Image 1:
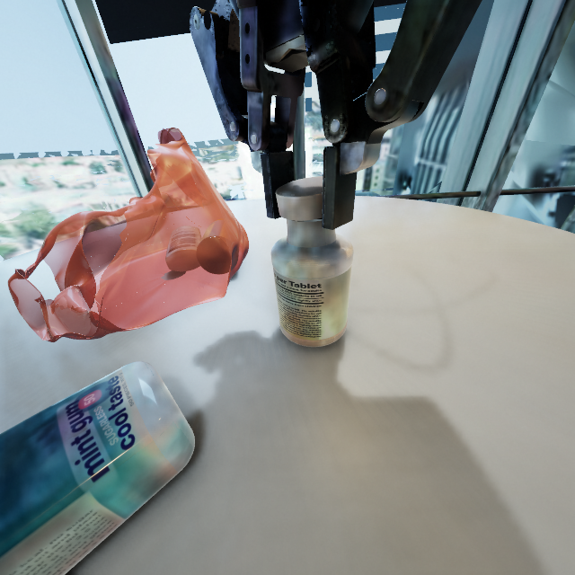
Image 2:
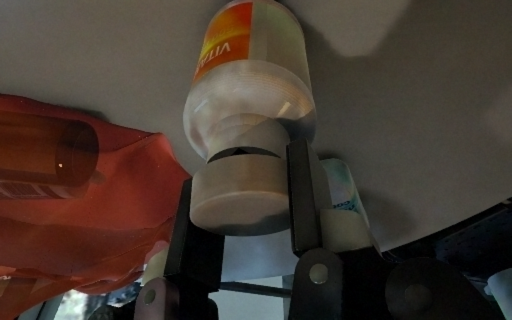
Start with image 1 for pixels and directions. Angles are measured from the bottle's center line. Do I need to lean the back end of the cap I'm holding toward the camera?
No.

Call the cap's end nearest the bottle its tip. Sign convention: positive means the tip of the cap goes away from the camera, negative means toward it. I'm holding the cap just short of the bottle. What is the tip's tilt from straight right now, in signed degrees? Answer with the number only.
7

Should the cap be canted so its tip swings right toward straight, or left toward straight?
Left

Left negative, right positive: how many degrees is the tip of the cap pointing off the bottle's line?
5°

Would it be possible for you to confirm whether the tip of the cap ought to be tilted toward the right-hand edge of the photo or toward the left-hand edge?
It ought to be tilted toward the left-hand edge.
